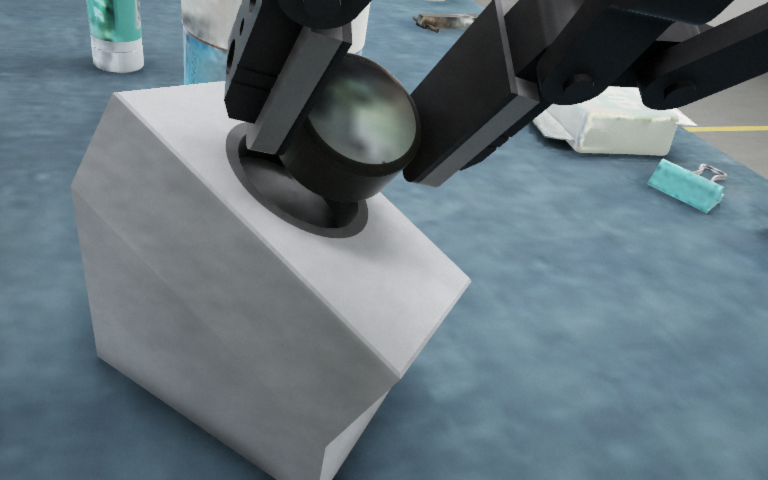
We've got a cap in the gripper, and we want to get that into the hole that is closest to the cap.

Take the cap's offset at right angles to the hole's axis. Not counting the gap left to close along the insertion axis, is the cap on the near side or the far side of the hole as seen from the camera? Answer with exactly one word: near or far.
far
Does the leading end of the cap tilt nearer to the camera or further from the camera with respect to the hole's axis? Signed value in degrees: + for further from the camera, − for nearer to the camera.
25.8
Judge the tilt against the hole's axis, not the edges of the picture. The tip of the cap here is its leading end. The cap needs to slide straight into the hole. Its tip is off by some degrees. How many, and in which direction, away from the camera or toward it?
25.8 degrees, away from the camera.
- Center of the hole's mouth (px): (301, 177)
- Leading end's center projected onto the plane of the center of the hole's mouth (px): (314, 171)
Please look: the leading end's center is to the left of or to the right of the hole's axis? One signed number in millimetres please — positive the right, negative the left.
2
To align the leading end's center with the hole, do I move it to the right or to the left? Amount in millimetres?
Left, 2 mm
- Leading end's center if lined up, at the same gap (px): (321, 148)
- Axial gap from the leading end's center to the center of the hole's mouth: 9 mm
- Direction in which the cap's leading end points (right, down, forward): [-0.48, 0.35, 0.81]
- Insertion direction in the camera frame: [-0.58, 0.65, 0.49]
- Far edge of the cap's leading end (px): (364, 105)
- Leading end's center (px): (335, 144)
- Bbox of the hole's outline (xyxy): [238, 129, 358, 228]
